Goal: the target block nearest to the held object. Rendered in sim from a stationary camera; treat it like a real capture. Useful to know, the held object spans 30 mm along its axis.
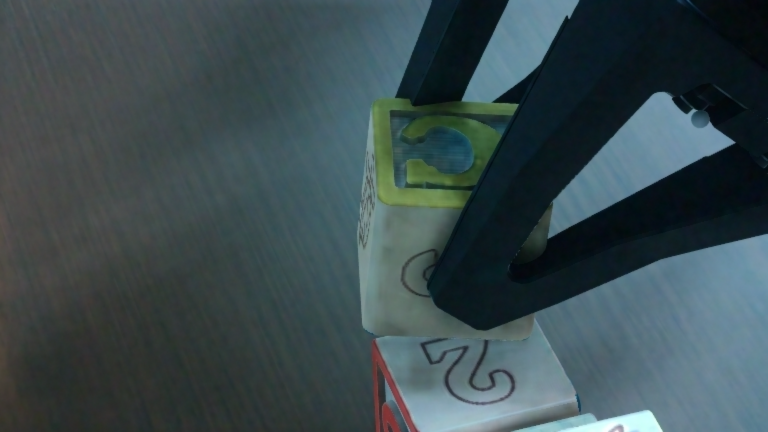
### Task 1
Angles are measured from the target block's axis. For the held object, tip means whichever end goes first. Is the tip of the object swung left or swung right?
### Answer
It's swung left.

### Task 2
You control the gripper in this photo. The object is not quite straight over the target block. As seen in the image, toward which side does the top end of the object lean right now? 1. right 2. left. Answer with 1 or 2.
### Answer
1

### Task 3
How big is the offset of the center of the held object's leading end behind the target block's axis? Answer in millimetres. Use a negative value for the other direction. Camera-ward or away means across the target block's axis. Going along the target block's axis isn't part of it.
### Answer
6.9

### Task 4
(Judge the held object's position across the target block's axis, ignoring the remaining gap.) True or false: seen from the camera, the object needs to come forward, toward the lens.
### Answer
True

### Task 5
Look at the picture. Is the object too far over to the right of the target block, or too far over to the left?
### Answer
left

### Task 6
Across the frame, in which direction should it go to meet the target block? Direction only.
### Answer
right

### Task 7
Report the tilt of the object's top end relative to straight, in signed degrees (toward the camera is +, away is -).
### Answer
+2°

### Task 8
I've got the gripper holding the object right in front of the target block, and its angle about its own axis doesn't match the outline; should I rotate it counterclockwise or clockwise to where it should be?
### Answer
Rotate it 14° counterclockwise.

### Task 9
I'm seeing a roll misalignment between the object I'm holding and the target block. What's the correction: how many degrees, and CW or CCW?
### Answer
14° CCW
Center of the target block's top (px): (474, 366)
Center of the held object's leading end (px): (442, 284)
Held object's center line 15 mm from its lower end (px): (451, 219)
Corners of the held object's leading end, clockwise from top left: (356, 227), (519, 234), (533, 343), (362, 336)
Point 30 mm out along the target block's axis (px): (471, 233)
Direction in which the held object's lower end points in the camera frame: [-0.09, 0.78, 0.62]
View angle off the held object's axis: 50°
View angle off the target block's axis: 50°

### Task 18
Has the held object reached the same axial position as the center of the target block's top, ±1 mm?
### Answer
No
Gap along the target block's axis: 13.4 mm
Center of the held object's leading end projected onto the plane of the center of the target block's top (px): (444, 342)
